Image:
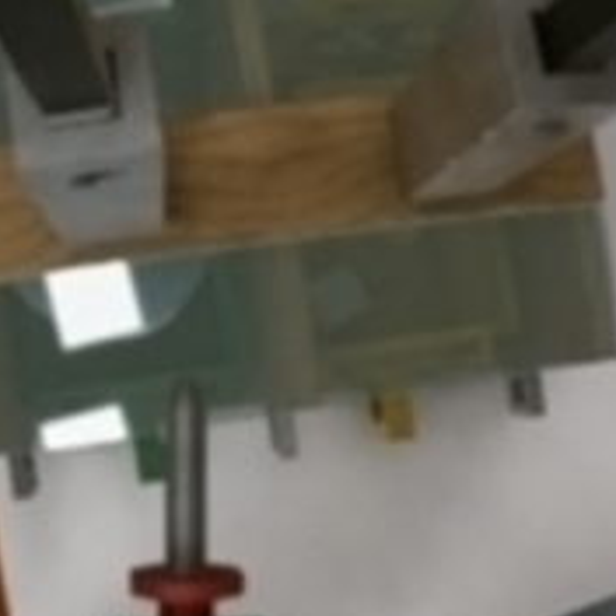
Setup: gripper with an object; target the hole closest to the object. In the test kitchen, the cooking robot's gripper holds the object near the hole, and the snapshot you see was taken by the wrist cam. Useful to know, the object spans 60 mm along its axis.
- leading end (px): (185, 377)
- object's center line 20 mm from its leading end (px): (185, 521)
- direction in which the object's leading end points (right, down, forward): [0.00, -1.00, 0.01]
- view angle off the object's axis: 88.5 degrees
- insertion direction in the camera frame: [-0.15, -0.99, -0.01]

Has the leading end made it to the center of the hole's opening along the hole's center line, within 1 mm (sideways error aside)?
no
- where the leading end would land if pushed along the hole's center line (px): (154, 166)
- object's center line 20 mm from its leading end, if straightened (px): (207, 519)

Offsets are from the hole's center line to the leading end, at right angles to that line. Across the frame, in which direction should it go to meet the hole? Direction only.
left

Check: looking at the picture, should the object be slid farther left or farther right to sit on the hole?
Farther left

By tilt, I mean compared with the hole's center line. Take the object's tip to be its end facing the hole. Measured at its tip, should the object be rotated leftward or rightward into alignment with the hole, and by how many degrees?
Leftward, 8.7°

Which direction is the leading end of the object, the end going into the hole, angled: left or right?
right

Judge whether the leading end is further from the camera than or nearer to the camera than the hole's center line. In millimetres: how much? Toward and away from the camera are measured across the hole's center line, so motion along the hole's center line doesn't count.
2.6 mm nearer

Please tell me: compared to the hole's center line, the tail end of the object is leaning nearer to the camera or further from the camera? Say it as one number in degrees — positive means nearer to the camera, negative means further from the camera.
0.8
